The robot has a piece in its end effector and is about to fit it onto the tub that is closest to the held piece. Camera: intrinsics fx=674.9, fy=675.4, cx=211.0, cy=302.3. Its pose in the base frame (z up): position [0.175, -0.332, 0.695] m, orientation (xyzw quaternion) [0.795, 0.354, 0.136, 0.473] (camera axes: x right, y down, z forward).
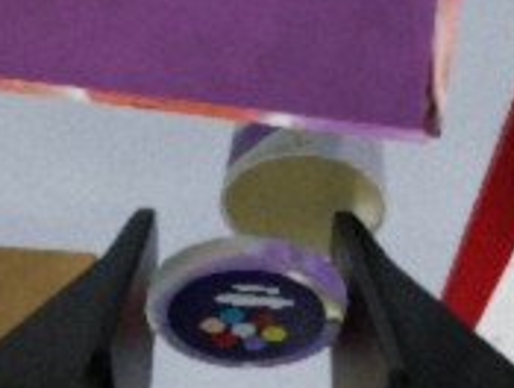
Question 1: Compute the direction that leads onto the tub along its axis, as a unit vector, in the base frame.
[0.00, 0.00, -1.00]

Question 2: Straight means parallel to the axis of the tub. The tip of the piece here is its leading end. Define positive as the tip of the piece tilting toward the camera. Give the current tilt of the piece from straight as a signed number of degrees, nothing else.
-4

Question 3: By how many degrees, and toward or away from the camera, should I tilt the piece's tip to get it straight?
4 degrees, toward the camera.

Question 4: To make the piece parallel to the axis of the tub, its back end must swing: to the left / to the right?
left

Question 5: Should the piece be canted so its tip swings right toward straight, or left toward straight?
Right

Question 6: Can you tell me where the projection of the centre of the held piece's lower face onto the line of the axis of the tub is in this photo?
[296, 305]

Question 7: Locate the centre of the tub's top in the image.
[302, 211]

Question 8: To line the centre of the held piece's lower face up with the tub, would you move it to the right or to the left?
right

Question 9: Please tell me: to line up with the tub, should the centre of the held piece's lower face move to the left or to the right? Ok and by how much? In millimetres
right, 11.9 mm

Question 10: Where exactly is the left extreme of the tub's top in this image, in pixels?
[248, 207]

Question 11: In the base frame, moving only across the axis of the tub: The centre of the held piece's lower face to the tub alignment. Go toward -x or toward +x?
+x

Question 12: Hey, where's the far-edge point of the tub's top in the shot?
[297, 244]

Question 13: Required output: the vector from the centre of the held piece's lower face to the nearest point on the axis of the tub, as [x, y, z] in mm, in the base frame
[8.3, 8.6, 0.0]

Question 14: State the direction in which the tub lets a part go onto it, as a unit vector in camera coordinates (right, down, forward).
[0.12, -0.85, 0.52]

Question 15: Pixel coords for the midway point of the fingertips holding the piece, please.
[246, 253]

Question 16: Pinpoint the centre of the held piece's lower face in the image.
[246, 301]

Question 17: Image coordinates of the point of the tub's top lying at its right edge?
[356, 215]

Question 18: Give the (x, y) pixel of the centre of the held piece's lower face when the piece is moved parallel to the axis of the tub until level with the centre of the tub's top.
[256, 208]

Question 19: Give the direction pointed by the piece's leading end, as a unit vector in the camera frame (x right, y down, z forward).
[0.05, -0.81, 0.58]

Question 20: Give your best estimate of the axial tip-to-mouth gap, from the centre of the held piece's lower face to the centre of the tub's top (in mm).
28.8 mm

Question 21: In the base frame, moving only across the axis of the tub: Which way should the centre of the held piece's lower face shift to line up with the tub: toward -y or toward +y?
+y
